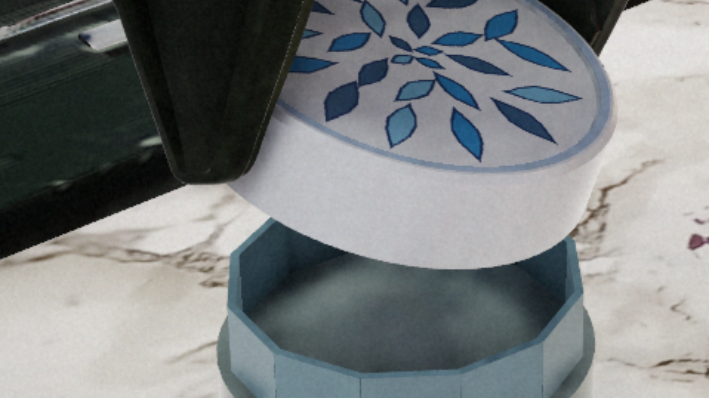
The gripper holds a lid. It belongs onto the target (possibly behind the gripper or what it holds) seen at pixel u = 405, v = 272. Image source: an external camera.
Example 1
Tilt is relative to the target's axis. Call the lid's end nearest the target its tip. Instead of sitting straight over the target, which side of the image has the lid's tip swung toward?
Left
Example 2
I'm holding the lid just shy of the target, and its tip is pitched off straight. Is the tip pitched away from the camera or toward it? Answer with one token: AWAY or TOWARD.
AWAY
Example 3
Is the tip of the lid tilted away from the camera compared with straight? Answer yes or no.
yes
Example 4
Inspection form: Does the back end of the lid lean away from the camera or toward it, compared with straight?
The back end leans 4° toward the camera.
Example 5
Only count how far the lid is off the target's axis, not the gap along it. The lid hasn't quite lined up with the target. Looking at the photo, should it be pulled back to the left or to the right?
It should be pulled back to the right.
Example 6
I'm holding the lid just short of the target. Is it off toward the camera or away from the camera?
It's off toward the camera.
